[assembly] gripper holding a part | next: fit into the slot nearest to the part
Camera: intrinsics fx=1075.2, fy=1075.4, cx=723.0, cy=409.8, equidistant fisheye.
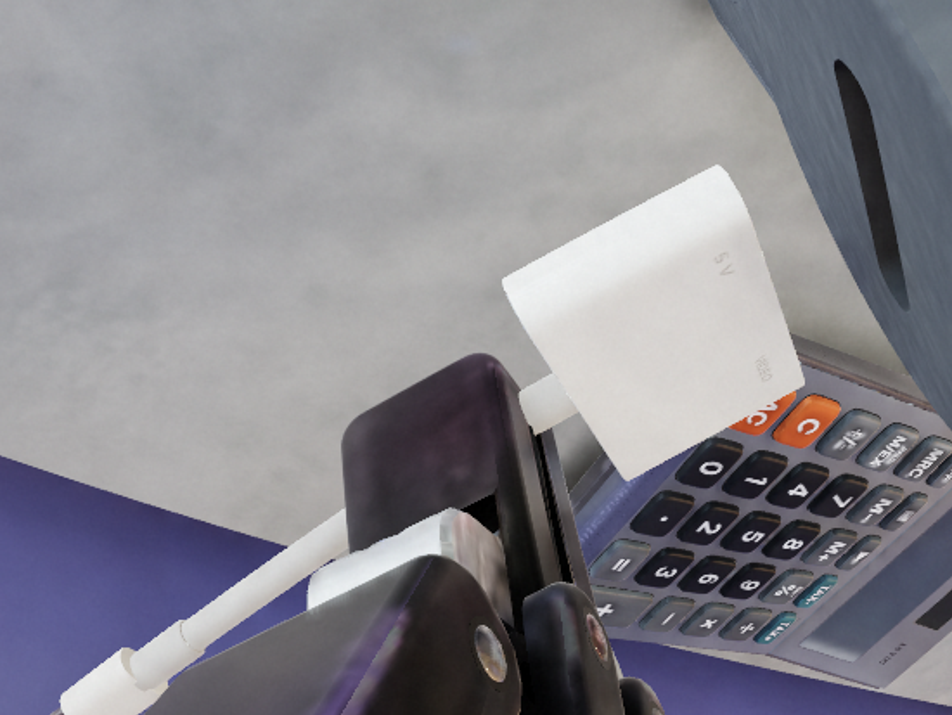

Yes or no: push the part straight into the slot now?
No. Swing the part's tail end 3° up in the image, pivoting on its leading end. Turn it 3° counterclockwise, as seen from its tail end. Move the part 3.9 mm up in the image and 2.2 mm towards the camera. Then slide it straight in.

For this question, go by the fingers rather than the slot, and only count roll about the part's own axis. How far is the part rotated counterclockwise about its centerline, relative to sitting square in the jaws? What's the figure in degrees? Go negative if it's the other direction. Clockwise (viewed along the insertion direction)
-4

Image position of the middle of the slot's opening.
(875,196)

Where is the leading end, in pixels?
(765,284)

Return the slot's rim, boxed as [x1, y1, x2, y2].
[834, 60, 908, 312]

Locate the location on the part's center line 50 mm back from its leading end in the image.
(393,487)

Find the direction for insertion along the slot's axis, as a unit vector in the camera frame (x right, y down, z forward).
[0.90, -0.43, 0.02]

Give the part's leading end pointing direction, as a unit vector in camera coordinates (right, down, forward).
[0.88, -0.48, 0.05]

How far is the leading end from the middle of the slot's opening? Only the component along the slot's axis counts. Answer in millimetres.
15.9 mm

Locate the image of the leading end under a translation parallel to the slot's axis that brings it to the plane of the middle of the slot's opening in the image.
(885,228)

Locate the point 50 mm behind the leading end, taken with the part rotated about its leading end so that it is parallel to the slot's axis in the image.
(387,469)

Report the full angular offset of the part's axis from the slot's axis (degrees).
3°
